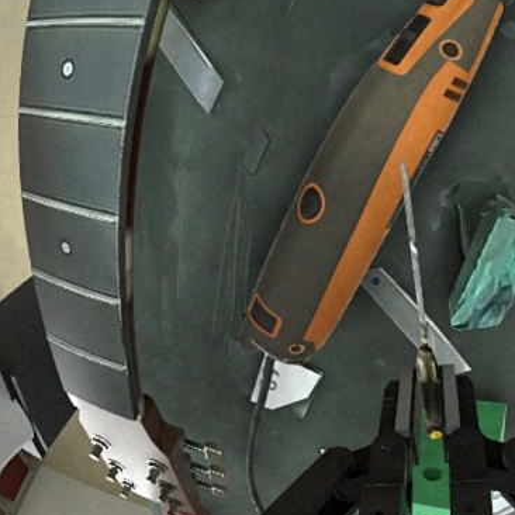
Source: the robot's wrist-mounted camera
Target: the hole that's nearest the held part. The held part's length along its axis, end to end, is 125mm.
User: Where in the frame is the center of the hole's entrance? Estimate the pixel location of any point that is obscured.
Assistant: (432, 474)
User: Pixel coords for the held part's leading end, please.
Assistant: (435, 434)
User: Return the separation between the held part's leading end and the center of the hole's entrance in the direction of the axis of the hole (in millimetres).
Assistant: 32.3
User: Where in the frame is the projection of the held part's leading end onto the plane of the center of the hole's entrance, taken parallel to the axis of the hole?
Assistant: (438, 473)
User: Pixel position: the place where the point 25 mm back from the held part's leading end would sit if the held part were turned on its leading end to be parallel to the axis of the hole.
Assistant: (431, 397)
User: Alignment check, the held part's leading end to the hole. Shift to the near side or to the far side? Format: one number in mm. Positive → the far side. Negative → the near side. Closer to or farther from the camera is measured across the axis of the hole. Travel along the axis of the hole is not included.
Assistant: 0.1
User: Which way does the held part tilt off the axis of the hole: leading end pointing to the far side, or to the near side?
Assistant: Near side
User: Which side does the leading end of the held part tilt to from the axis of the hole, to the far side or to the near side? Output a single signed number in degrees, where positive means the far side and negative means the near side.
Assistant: -2
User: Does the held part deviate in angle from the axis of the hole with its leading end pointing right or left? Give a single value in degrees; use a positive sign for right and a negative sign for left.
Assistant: 0
